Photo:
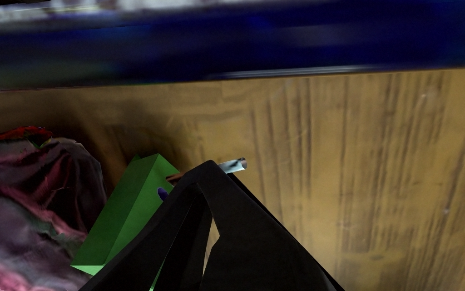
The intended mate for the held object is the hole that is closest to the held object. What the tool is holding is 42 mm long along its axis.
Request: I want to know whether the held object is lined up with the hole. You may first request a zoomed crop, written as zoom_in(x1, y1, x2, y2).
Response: zoom_in(120, 130, 220, 230)
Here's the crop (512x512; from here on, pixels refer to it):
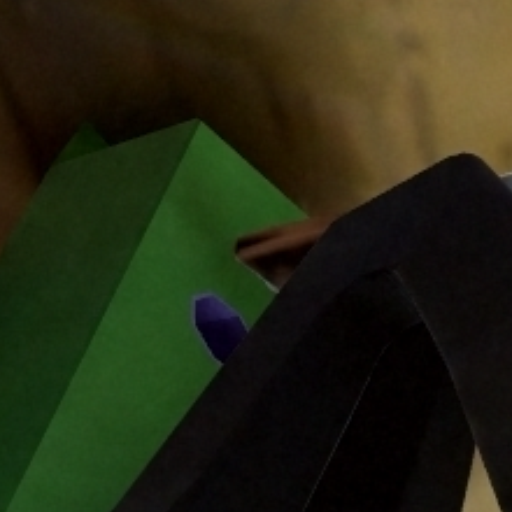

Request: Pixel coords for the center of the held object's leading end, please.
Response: [249, 270]

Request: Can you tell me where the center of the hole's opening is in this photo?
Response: [226, 336]

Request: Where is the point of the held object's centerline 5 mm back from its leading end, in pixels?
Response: [288, 260]

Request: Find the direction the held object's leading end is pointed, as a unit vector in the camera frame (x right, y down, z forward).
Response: [-0.83, 0.25, 0.50]

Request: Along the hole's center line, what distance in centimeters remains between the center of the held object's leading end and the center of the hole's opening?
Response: 0.17 cm

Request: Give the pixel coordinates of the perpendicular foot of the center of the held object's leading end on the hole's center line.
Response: [239, 333]

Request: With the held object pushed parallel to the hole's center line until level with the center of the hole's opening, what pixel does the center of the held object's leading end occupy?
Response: [236, 273]

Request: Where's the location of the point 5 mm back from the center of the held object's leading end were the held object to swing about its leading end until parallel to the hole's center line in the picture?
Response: [287, 261]

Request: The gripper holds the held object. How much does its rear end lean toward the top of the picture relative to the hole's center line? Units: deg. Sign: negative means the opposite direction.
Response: 1

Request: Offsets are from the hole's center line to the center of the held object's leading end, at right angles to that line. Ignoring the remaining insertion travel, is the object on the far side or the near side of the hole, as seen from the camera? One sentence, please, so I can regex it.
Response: It is on the far side.

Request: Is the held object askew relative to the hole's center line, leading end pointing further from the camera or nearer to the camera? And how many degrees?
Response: 1° nearer
